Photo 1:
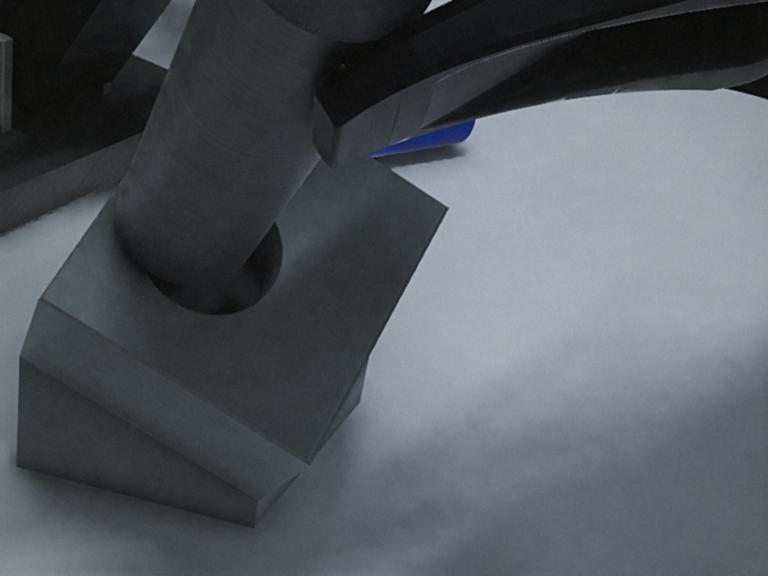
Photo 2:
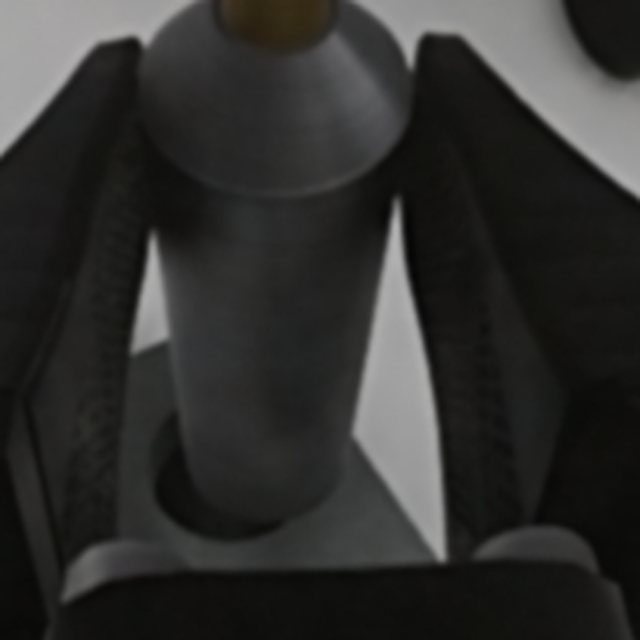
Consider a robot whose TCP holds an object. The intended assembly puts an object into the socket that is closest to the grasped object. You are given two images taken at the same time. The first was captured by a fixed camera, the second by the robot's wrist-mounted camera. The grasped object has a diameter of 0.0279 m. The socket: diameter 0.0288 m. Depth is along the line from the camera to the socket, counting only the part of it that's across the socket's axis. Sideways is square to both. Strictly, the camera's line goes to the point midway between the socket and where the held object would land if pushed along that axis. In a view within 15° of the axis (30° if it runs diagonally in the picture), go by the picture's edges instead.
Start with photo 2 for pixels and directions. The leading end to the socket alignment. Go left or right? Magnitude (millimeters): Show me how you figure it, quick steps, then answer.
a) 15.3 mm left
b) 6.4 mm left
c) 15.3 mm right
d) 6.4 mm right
Leading end at (266, 450), socket at (230, 464)
Gap along the axis ≈ 0.9 mm
Pushed straight in, it lands at (266, 452)
Its miss has a component of 37.0 px right
Scale that way ≈ 5.79 px/mm
Offset = 37.0 / 5.79 = 6.4 mm
Answer: b
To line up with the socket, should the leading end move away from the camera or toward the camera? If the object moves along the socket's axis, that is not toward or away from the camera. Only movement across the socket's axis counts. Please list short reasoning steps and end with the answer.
Photo 2: leading end at (266, 450), socket at (230, 464)
Photo 1: leading end at (187, 220), socket at (211, 245)
Let g be the gap along the axis, d the offset away from photo 2's camera, and s the offset to the right in photo 2
s ≈ 6.4 mm
In photo 2 it looks 2.0 mm out along the axis: 0.35 g + 0.94 d - 0.04 s = 2.0
In photo 1 it looks 1.5 mm out along the axis: 0.41 g - 0.8 d + 0.43 s = 1.5
Solving: g = 0.9 mm, d = 2.0 mm
Answer: Toward
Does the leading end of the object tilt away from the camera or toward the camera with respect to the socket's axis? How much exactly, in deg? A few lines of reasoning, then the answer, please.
If it were straight, the object would be seen about 21° from end-on
It's seen about 22° from end-on
Its back end leans 22 - 21 = 1° away from the camera, so its leading end points toward the camera
Answer: 1° toward
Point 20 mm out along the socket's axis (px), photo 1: (236, 207)
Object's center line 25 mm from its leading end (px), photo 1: (214, 170)
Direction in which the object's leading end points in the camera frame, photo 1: [-0.33, 0.31, 0.89]
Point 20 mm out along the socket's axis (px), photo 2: (227, 421)
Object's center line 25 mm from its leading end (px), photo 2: (268, 392)
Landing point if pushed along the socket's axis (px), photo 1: (186, 222)
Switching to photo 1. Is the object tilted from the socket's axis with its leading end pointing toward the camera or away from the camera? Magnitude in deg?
1° away
